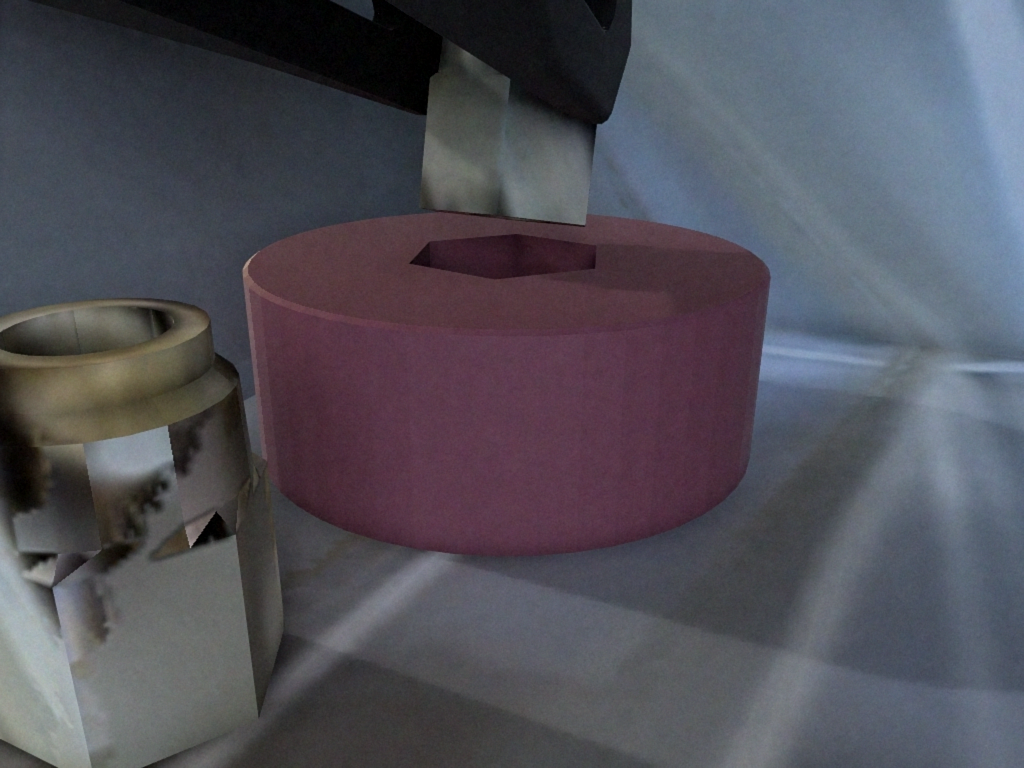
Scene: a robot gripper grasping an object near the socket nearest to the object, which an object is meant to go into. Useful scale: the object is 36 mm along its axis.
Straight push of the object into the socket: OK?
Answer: No. Swing the object's top 6 degrees left and 11 degrees closer to the camera, pivoting on its bottom. Then guide it straight in.
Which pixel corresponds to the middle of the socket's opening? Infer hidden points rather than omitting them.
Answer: (507, 254)
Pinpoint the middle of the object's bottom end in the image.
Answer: (506, 217)
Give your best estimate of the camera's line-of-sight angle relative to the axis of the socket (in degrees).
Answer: 77 degrees
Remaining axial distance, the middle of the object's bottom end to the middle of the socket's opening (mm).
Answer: 6.0 mm
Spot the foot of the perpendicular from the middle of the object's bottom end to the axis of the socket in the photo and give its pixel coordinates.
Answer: (507, 217)
